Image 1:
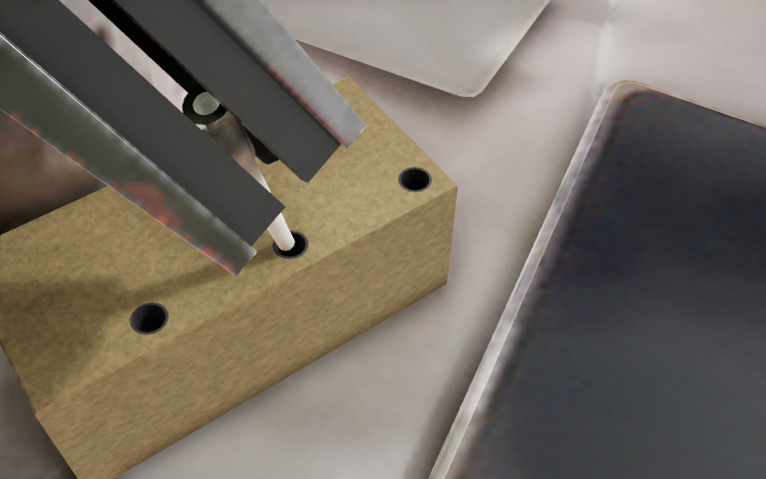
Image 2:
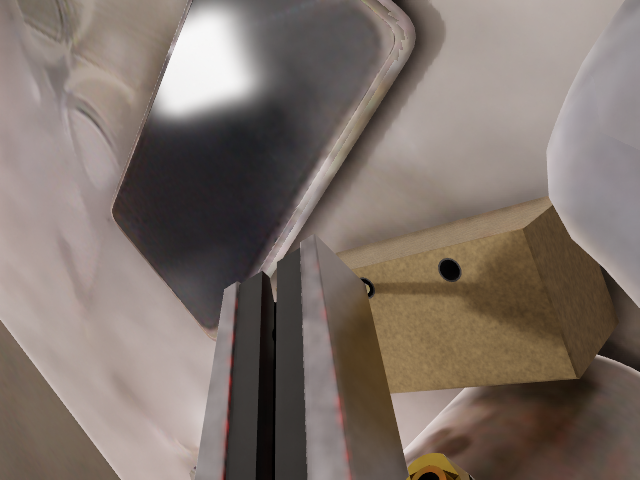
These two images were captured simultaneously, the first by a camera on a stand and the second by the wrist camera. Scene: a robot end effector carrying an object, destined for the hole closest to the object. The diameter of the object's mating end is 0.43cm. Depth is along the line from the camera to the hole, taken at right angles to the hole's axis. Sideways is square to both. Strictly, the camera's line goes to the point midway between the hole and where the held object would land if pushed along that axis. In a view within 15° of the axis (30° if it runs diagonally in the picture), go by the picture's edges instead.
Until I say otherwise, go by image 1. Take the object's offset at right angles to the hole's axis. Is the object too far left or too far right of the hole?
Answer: left
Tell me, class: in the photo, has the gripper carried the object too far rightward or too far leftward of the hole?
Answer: It has carried it too far leftward.
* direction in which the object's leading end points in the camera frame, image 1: [0.15, 0.41, 0.90]
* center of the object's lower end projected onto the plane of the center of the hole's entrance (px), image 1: (287, 247)
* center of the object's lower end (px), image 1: (286, 243)
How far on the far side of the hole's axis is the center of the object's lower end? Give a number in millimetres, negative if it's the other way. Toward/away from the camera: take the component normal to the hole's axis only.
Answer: -0.5
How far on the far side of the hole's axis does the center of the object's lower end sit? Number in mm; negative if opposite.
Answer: -0.5
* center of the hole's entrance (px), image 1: (290, 244)
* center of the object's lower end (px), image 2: (364, 288)
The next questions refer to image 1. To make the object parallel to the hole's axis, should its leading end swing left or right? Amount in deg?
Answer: 11° left
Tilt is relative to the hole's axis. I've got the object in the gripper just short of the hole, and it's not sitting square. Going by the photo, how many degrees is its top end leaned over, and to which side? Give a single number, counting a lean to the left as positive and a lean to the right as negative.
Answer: 11°
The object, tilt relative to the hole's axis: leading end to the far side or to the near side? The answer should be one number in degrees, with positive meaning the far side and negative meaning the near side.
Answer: 11
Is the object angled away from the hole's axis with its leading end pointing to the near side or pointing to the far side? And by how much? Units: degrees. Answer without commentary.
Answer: 11° to the far side
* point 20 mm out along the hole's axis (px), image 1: (281, 175)
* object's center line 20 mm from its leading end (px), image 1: (257, 195)
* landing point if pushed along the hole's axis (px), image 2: (367, 287)
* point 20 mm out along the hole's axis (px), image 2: (324, 315)
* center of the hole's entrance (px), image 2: (365, 288)
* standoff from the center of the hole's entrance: 1.3 mm
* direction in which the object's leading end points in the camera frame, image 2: [0.42, -0.17, 0.89]
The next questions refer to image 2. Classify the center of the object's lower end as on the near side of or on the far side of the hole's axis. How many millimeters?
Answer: 0.8 mm to the near side
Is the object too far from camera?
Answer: No
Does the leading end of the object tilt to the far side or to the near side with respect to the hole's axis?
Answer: far side
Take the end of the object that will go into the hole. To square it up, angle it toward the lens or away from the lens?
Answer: Toward the lens
